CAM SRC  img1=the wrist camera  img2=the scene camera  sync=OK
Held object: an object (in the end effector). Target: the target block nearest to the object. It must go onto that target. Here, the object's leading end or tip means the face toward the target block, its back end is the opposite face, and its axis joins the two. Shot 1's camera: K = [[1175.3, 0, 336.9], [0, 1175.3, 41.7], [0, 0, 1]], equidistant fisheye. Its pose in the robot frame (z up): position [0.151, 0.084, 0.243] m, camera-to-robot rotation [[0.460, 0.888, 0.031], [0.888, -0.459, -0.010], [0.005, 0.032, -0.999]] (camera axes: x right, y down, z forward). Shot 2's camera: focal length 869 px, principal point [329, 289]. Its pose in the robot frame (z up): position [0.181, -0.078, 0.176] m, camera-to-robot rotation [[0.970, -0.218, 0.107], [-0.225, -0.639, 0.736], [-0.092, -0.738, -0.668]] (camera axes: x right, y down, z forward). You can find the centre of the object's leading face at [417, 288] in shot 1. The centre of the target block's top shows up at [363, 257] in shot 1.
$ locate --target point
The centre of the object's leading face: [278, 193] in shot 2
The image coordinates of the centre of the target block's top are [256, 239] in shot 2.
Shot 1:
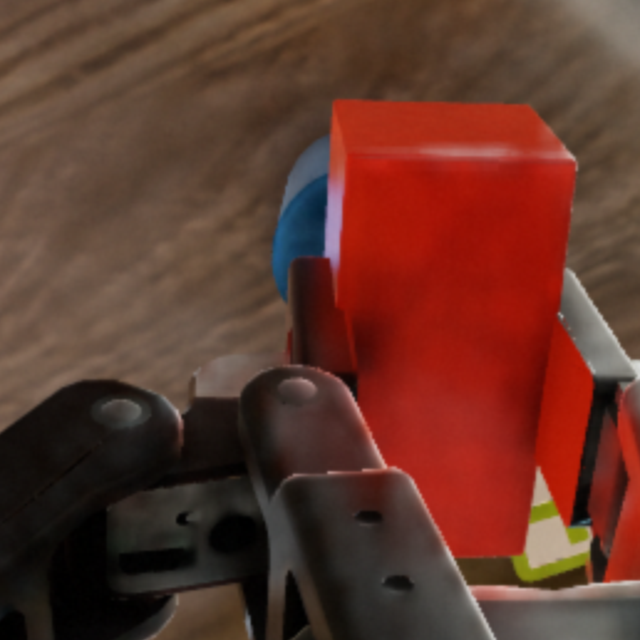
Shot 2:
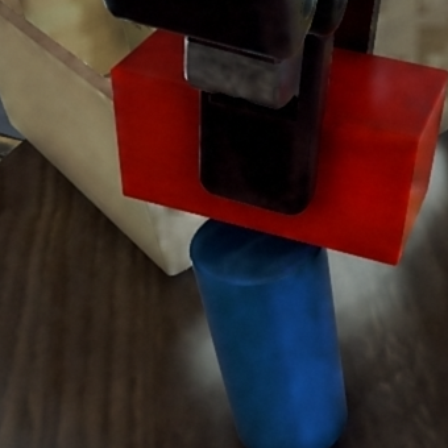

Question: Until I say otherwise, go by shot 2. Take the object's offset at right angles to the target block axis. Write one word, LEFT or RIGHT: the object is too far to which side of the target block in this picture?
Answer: RIGHT
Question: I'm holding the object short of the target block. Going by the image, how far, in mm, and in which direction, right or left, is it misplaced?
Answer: 6 mm, right
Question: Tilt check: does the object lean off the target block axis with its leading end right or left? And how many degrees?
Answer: Left, 10°
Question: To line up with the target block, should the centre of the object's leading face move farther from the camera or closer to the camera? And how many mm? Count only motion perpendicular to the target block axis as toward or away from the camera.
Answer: Closer, 6 mm
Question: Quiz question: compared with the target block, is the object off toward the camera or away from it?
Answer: Away from it
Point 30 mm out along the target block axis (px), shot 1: [369, 305]
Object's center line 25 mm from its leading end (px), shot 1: [442, 361]
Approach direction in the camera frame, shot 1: [-0.01, -0.03, 1.00]
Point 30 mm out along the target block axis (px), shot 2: [233, 118]
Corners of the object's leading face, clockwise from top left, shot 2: [179, 130], [428, 191], [396, 268], [120, 196]
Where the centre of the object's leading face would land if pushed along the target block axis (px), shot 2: [282, 218]
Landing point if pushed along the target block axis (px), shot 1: [414, 278]
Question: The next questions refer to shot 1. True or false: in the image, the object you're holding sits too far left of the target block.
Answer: False
